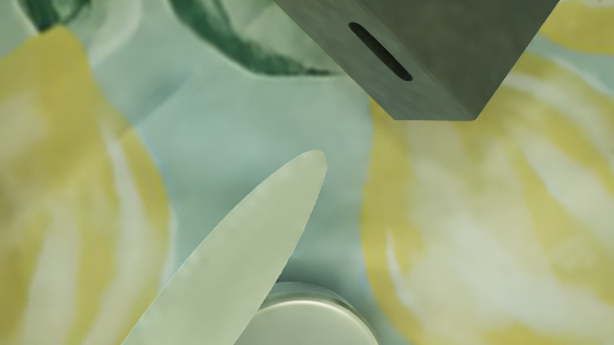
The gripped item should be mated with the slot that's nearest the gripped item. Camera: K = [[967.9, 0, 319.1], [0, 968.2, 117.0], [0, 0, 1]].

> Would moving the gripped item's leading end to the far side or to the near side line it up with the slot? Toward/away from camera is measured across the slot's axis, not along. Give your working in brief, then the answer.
Leading end at (321, 152), slot at (380, 52)
Gap along the axis ≈ 17.6 mm
Pushed straight in, it lands at (389, 63)
Its miss has a component of 3.8 px to the far side
Scale that way ≈ 2.44 px/mm
Offset = 3.8 / 2.44 = 1.6 mm
Answer: near side

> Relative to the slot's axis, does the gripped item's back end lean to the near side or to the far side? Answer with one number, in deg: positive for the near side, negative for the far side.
12

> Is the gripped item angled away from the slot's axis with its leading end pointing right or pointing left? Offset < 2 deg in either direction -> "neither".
neither
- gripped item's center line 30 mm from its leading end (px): (199, 315)
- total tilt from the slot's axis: 12 deg
